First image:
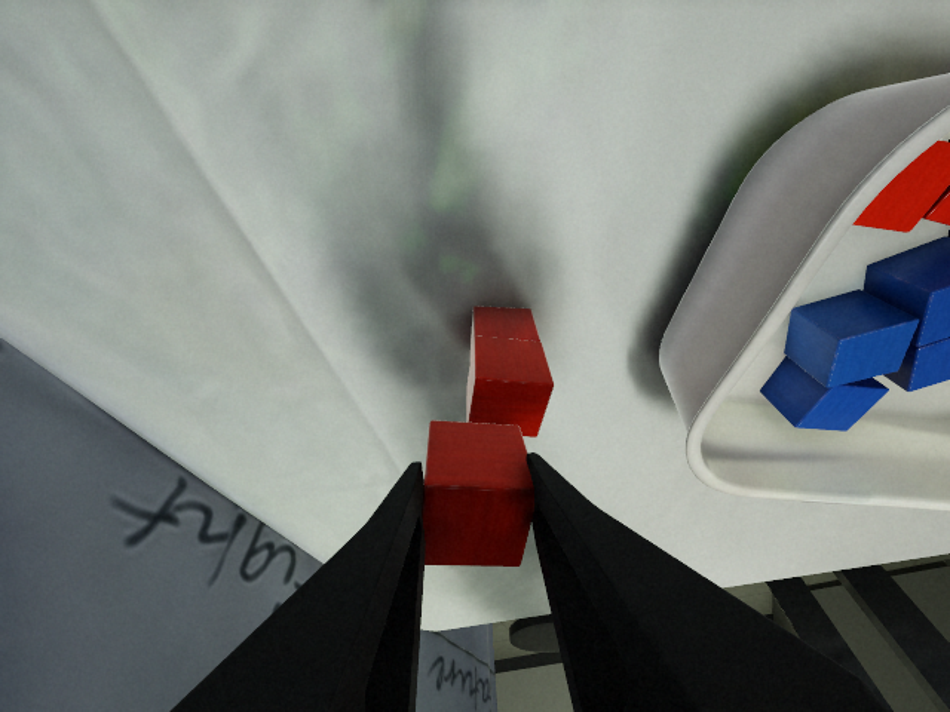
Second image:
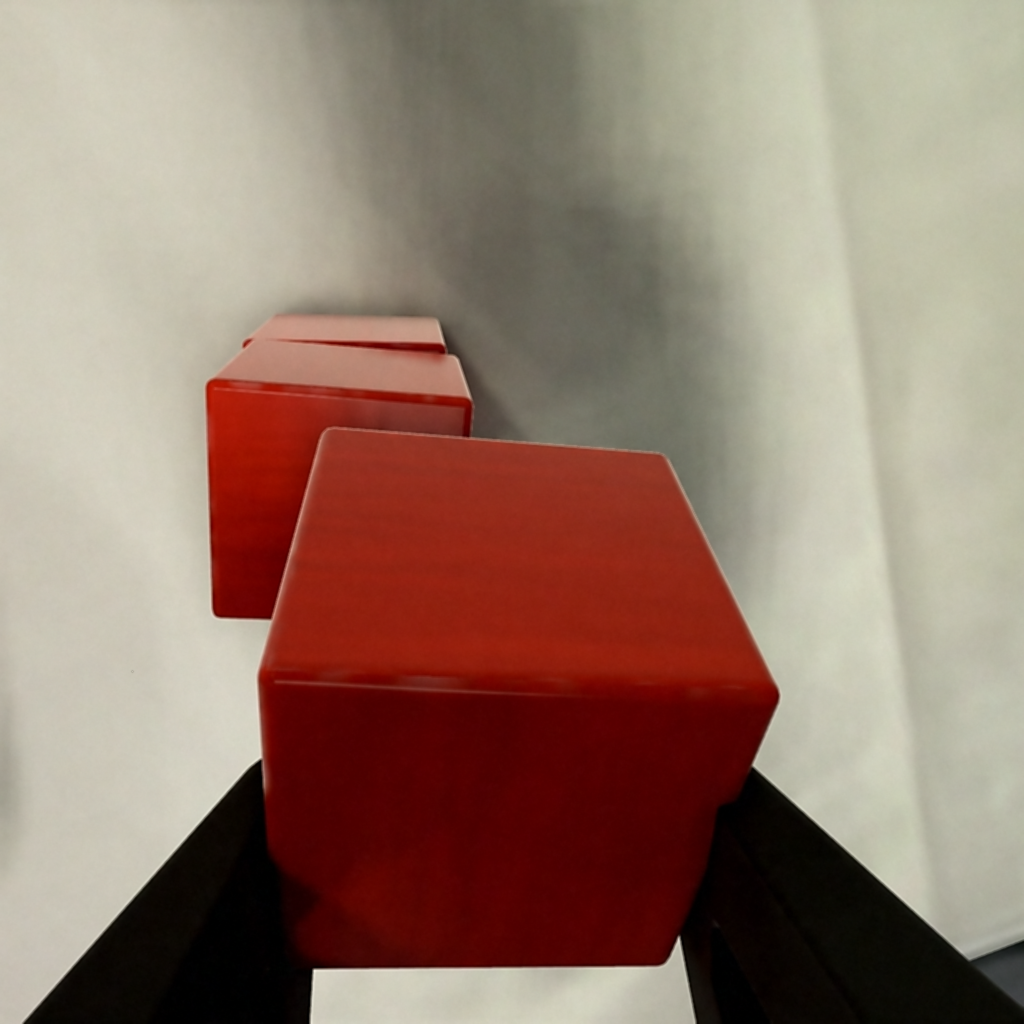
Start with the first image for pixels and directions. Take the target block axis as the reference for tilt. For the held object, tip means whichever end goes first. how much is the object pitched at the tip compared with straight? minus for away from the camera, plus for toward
-12°

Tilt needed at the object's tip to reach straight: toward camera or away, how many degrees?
Toward, 12°

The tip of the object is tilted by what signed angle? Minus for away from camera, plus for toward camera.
-12°

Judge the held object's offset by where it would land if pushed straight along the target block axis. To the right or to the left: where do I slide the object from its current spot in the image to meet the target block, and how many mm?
To the right, 16 mm

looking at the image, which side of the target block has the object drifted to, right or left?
left

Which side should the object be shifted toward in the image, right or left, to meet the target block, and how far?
Right, 16 mm

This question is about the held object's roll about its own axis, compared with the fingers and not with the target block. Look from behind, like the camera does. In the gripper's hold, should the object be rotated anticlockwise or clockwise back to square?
It should be rotated anticlockwise by 9 degrees.

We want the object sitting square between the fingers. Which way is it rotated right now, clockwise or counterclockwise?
Right now it's rotated clockwise, by 9°.

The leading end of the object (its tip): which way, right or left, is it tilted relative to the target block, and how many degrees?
Left, 4°

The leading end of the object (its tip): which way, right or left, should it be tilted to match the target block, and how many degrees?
Right, 4°
